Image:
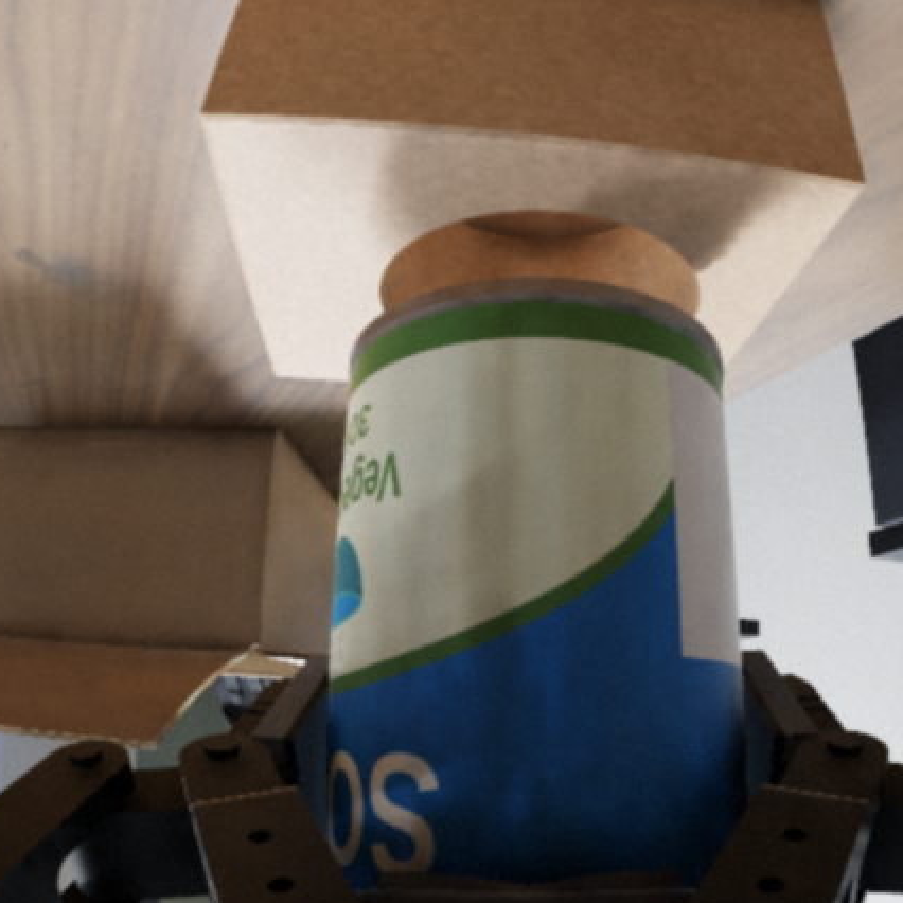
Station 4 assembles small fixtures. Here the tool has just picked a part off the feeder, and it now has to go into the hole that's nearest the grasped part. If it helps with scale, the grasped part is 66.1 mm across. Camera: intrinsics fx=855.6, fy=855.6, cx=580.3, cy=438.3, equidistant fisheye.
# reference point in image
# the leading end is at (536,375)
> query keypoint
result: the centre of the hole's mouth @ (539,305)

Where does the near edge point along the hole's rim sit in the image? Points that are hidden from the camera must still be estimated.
(542,210)

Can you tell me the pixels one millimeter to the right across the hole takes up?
4.8

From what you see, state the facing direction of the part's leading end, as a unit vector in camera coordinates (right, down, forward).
[-0.01, -0.93, 0.37]

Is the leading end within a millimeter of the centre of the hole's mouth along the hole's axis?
No

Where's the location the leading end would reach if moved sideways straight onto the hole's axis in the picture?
(537,415)

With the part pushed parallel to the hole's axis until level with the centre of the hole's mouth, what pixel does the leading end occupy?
(538,257)

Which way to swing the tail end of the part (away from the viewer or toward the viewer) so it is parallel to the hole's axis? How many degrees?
Away, 0.9°

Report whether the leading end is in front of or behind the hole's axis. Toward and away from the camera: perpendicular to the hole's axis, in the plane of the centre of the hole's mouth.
In front

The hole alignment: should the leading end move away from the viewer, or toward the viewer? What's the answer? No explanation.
Away
